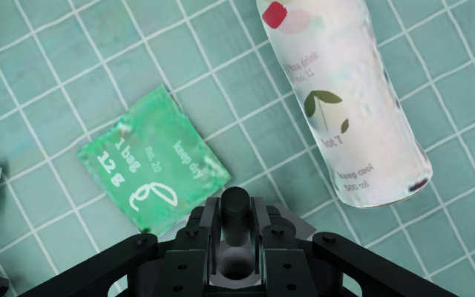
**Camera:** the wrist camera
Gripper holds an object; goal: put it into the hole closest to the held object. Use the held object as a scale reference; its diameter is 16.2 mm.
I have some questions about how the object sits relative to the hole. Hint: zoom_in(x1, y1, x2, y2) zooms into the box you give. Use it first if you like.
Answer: zoom_in(140, 87, 350, 297)
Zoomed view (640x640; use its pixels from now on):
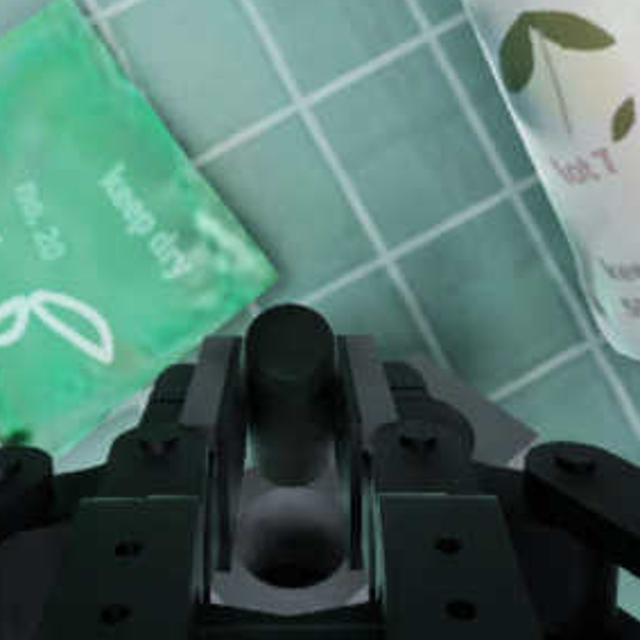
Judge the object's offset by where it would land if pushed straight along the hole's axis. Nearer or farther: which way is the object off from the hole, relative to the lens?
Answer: Farther
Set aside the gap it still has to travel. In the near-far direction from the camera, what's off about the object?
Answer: It's too far from the camera.
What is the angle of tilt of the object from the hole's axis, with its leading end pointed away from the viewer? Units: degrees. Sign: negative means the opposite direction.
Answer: 19
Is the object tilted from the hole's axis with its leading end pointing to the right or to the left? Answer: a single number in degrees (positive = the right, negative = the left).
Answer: 0
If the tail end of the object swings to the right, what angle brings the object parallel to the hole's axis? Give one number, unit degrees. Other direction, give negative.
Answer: 0
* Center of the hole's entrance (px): (292,535)
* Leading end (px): (291,445)
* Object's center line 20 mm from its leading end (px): (290,400)
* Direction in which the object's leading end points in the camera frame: [0.00, 0.61, 0.79]
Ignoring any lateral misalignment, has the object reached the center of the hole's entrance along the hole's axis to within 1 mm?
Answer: No
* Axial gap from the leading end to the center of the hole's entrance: 13.2 mm
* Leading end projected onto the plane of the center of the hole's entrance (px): (291,490)
